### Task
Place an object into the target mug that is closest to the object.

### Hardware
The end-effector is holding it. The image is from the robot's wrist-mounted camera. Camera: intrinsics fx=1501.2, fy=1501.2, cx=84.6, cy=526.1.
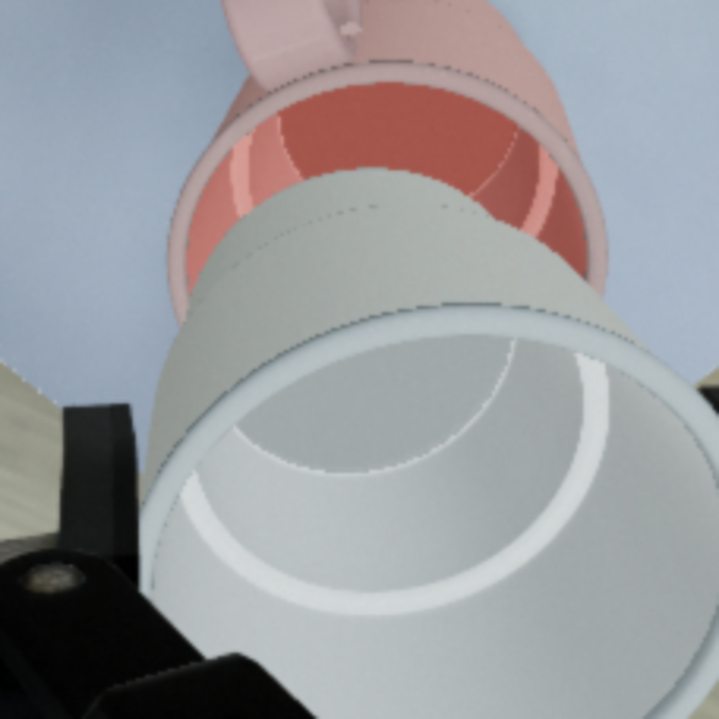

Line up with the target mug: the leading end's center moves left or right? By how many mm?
right, 2.5 mm
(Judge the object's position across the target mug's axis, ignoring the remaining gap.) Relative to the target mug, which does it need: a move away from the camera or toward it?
toward
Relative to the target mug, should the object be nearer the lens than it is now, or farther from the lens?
Nearer
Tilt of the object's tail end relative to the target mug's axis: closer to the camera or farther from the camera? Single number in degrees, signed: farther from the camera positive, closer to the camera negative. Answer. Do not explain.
-6
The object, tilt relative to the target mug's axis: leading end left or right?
left
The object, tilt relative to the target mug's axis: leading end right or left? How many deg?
left, 10 degrees
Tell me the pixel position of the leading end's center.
x=355, y=331
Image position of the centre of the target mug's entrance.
x=379, y=278
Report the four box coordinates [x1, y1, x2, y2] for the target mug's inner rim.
[184, 84, 586, 442]
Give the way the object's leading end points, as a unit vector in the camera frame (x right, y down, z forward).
[0.03, -0.52, 0.86]
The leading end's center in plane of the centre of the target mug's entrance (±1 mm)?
no
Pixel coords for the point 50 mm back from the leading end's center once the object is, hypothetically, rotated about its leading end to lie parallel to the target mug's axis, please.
x=327, y=553
